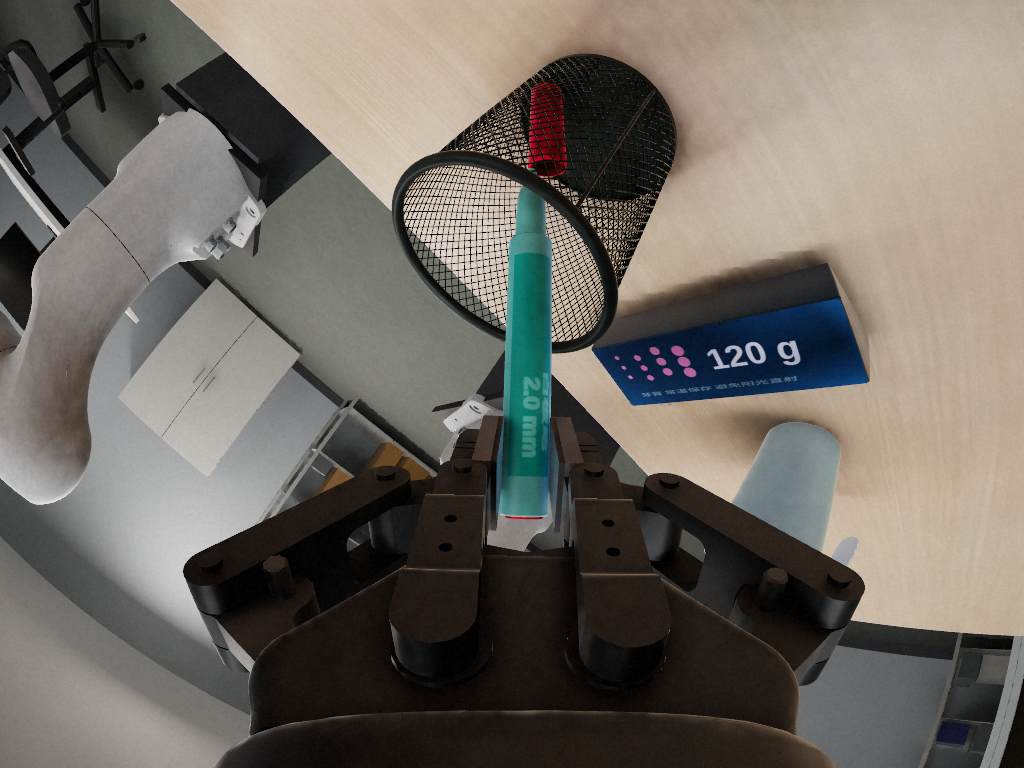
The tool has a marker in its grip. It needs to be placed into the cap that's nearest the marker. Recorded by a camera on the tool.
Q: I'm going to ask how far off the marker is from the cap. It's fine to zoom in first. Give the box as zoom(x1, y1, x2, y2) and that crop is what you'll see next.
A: zoom(490, 130, 590, 230)
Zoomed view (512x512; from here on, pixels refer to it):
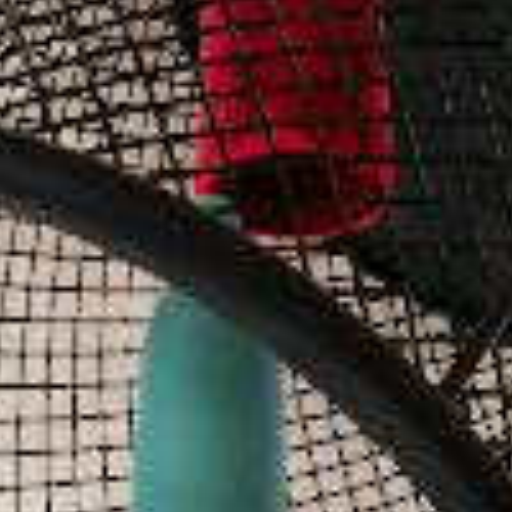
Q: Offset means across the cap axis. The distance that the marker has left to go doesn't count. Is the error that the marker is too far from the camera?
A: No
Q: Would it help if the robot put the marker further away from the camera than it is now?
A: Yes
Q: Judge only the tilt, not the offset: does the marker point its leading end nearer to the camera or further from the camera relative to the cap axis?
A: further
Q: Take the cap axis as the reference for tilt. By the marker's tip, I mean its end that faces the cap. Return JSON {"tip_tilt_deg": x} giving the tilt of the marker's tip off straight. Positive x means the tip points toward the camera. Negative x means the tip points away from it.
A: {"tip_tilt_deg": -7.8}
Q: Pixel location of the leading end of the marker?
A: [214, 202]
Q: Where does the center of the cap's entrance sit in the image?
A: [294, 195]
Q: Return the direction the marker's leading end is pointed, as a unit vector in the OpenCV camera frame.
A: [0.03, -0.98, 0.21]
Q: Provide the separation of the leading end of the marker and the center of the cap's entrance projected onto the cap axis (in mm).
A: 3.5
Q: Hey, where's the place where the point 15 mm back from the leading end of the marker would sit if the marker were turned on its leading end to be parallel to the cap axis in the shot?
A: [213, 365]
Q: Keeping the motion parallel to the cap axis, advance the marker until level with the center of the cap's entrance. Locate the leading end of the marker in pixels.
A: [214, 166]
